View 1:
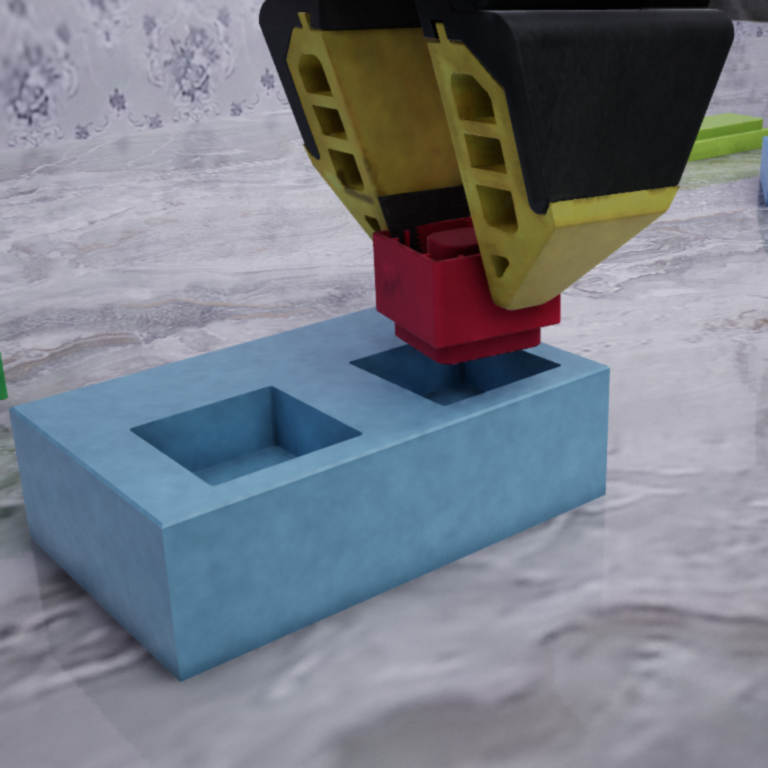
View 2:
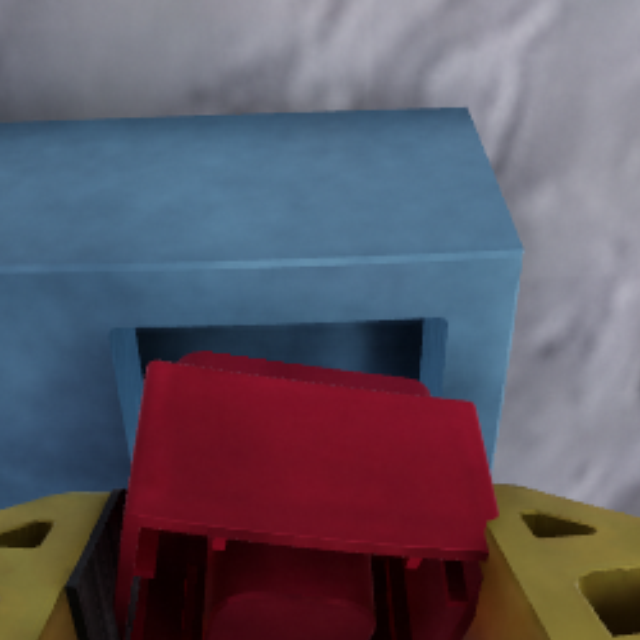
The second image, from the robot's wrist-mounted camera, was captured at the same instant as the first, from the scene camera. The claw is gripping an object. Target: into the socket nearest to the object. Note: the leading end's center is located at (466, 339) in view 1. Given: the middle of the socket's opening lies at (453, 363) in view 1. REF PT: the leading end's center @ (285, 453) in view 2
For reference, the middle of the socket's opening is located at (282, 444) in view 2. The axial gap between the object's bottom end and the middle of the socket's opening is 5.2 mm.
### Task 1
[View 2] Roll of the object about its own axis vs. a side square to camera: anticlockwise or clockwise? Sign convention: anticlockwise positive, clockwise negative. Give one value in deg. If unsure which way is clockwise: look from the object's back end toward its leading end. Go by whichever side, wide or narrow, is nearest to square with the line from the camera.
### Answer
-11
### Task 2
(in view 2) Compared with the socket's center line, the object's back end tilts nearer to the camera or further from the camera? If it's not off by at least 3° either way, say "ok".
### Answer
ok
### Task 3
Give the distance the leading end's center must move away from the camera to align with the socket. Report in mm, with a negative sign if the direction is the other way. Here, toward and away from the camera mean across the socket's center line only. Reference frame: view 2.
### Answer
3.8
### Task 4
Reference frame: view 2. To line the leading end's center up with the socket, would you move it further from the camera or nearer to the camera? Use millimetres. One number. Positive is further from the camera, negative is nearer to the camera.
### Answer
3.8
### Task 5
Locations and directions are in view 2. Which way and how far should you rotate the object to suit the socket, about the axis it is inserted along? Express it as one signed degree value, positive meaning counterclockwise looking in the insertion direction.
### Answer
+12°
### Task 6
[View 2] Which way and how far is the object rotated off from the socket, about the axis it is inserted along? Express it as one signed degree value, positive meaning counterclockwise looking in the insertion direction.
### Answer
-12°
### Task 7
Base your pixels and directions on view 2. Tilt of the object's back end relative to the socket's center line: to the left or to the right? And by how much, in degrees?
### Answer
left, 1°
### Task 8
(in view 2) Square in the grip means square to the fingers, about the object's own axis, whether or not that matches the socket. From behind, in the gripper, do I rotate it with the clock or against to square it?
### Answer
against
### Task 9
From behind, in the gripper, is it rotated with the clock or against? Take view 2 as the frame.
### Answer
with
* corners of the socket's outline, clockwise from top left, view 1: (347, 362), (461, 327), (562, 365), (444, 406)
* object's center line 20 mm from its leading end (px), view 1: (464, 255)
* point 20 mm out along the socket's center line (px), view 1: (452, 281)
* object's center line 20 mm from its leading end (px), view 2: (286, 604)
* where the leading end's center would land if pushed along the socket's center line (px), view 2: (284, 420)
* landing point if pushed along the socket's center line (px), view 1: (466, 360)
